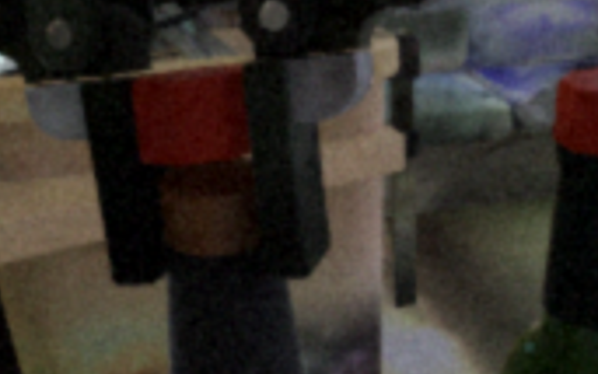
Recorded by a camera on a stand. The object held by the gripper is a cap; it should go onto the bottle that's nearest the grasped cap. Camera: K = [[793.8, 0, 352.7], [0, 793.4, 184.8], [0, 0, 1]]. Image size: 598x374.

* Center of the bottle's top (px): (215, 175)
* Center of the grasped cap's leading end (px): (209, 149)
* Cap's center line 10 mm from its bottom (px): (201, 94)
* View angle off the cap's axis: 79°
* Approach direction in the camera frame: [0.04, 0.92, 0.38]
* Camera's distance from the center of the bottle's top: 14.6 cm
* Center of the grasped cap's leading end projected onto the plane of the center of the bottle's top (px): (212, 172)
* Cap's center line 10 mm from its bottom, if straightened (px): (203, 96)
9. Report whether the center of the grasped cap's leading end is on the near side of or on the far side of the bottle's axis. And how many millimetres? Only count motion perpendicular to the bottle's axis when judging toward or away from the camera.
Far side, 1.7 mm
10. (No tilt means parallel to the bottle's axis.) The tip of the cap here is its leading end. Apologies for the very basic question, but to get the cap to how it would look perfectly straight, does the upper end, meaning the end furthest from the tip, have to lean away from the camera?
No
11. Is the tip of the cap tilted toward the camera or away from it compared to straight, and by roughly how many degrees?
Toward the camera, 8°
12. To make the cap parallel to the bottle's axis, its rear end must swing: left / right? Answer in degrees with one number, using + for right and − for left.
2
